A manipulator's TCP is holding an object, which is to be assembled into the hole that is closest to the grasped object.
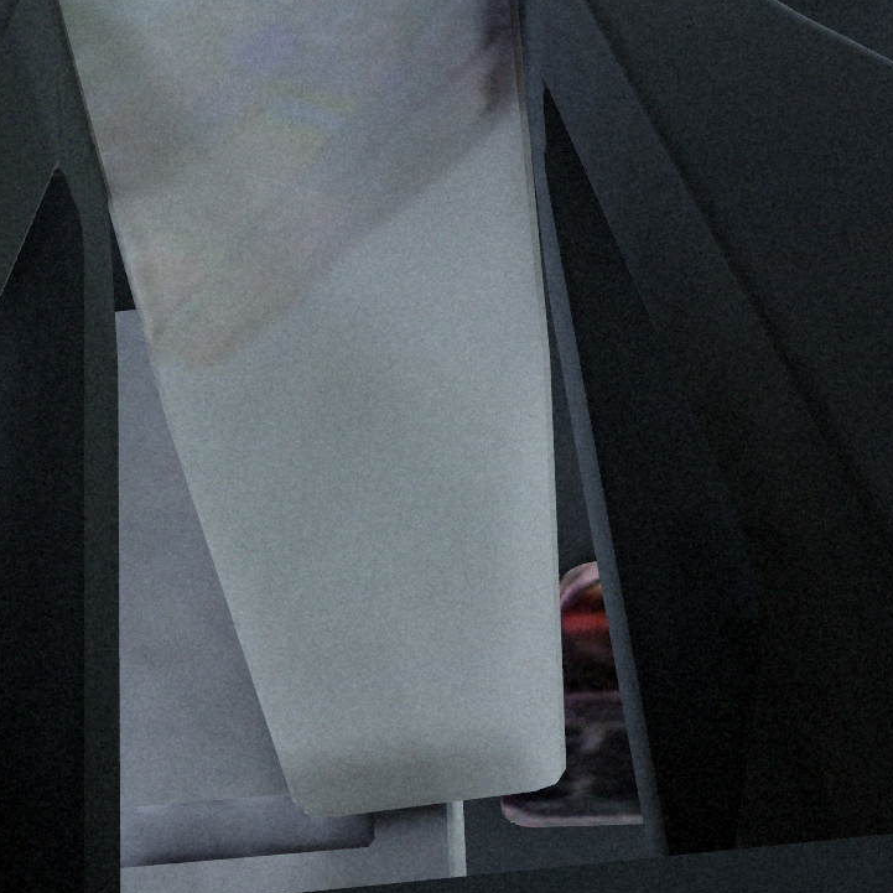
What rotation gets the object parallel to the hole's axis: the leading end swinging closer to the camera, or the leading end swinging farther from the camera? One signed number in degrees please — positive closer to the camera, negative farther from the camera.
+9
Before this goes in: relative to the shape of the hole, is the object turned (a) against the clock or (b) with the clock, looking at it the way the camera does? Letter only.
a
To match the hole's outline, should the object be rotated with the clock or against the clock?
with
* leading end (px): (425, 792)
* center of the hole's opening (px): (221, 828)
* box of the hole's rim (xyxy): [64, 786, 374, 872]
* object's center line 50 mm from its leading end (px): (364, 409)
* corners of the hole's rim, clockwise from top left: (73, 812), (374, 786), (374, 846), (64, 872)
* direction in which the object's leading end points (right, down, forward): [0.09, 0.63, 0.77]
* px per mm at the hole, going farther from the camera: 8.1
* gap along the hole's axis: 0.14 cm
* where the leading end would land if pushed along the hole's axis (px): (427, 802)
